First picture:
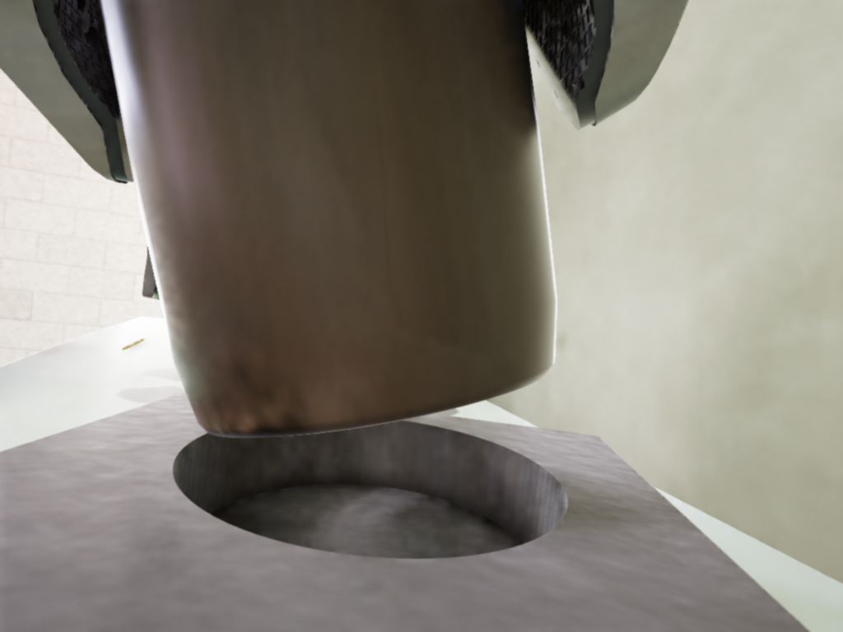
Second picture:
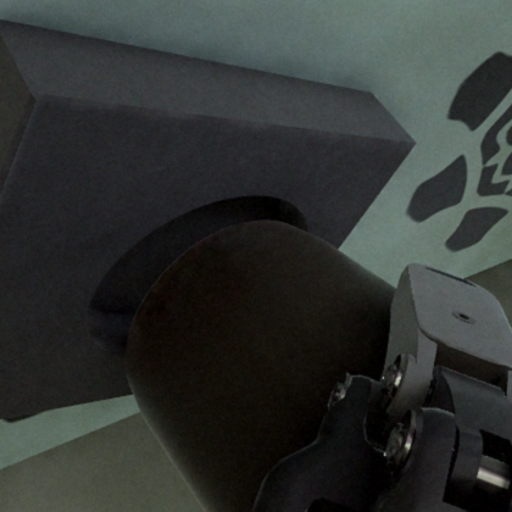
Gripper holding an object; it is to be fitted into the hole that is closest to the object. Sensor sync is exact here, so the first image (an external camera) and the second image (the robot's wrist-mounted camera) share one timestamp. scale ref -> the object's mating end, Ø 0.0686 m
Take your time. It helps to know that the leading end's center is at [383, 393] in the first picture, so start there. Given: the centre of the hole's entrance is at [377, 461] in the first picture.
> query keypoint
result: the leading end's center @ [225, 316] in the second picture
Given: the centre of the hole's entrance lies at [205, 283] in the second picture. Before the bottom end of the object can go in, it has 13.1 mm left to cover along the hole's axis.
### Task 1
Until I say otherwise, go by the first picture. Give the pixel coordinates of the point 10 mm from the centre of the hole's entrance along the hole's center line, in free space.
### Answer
[383, 409]

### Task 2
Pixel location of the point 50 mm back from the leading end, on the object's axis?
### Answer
[340, 131]

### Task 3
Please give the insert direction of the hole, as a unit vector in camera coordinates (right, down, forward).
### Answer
[-0.12, 0.99, 0.03]

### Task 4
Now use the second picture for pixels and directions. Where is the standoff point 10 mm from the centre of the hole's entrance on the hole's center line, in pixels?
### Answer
[220, 309]

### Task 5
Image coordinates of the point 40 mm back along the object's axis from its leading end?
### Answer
[315, 405]

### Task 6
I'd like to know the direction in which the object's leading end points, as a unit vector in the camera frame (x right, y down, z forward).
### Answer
[-0.63, -0.47, 0.62]

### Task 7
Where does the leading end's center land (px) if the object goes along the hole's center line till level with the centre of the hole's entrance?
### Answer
[205, 282]

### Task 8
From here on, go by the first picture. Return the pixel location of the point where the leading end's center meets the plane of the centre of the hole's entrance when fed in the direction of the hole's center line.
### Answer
[374, 461]

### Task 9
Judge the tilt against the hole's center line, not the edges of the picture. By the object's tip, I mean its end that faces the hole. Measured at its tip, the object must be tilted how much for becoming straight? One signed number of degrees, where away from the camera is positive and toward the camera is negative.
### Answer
+3°

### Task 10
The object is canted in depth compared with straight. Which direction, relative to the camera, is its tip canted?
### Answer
Toward the camera

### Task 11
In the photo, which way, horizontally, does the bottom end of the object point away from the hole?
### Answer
Right

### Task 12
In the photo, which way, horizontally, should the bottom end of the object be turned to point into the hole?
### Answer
Left

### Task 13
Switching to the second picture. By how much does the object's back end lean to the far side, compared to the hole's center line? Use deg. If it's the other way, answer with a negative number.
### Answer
-11

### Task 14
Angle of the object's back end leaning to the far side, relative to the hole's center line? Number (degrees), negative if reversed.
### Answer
-11
